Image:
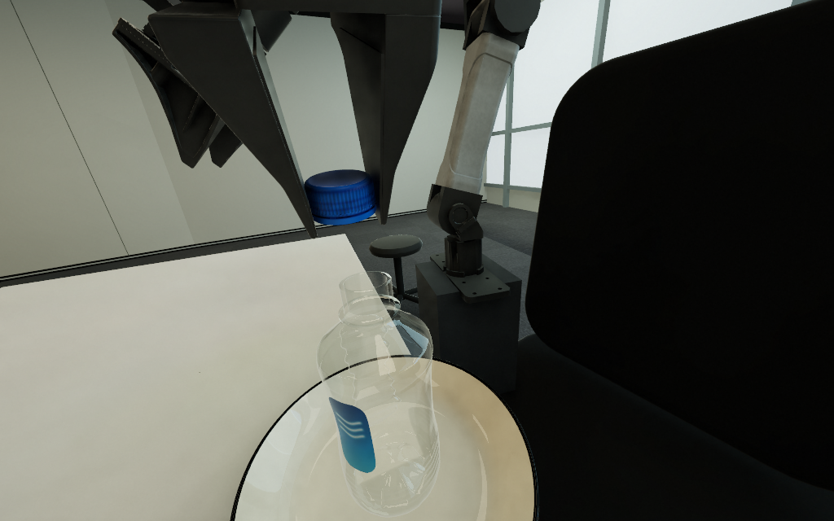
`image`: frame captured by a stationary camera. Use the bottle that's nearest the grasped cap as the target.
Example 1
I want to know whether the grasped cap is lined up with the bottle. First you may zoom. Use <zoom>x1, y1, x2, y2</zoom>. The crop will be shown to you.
<zoom>260, 150, 430, 320</zoom>
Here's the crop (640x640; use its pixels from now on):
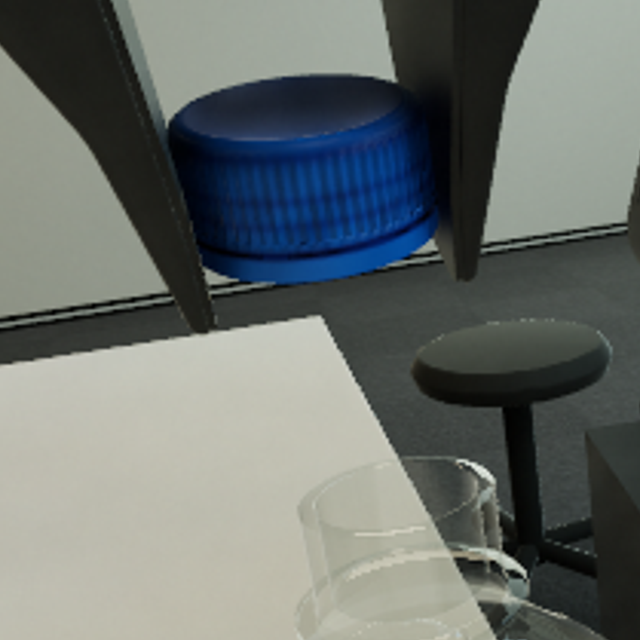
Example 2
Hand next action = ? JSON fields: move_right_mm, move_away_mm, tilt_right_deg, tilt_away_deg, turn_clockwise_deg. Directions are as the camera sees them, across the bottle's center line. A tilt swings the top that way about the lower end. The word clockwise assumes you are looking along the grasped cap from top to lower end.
{"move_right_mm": 4.8, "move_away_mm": -9.0, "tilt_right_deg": 1, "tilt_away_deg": 13, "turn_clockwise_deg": 0}
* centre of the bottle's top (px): [396, 492]
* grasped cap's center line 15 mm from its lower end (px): [297, 117]
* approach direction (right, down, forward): [0.08, 0.93, 0.35]
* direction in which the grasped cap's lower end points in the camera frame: [0.03, 0.84, 0.54]
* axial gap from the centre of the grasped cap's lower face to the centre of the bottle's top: 34.9 mm
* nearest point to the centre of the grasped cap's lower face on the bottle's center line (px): [357, 237]
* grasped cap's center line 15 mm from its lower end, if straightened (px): [298, 113]
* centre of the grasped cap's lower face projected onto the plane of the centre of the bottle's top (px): [358, 473]
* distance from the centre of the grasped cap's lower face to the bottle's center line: 10.2 mm
